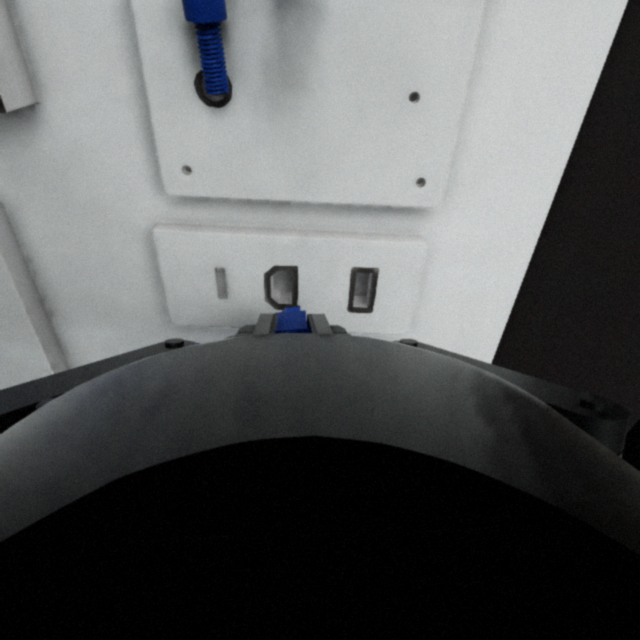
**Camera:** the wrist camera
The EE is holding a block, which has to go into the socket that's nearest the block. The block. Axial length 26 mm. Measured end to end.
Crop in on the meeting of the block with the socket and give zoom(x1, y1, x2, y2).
zoom(240, 240, 360, 360)
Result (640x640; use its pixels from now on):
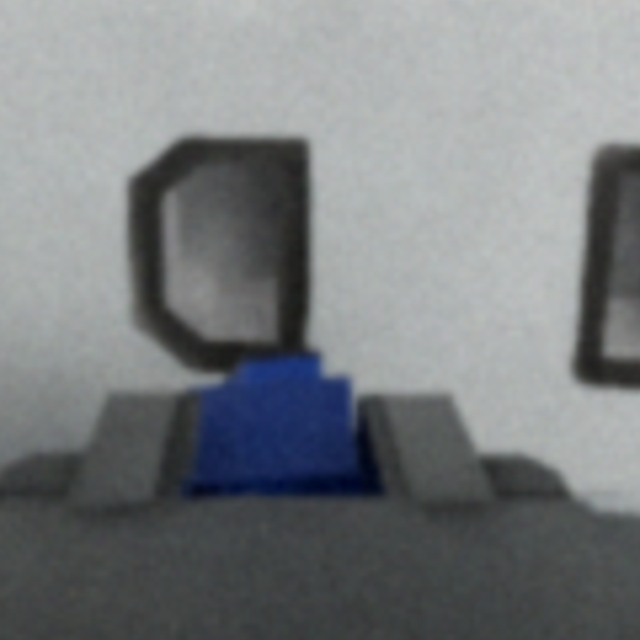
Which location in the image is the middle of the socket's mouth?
(220, 256)
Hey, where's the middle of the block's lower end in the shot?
(279, 447)
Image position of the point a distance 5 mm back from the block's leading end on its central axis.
(279, 475)
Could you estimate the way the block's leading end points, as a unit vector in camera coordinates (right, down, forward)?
[-0.06, -0.43, 0.90]
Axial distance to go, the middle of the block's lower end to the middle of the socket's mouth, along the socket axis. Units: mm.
21.0 mm
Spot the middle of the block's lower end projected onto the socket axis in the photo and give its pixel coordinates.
(196, 398)
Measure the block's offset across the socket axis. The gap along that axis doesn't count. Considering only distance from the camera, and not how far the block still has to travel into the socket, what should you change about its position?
Move it closer to the camera
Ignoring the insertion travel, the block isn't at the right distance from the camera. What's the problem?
It's too far from the camera.
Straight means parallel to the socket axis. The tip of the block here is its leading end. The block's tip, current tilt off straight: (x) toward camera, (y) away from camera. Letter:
y
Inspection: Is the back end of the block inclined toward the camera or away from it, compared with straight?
The back end is inclined 11° toward the camera.
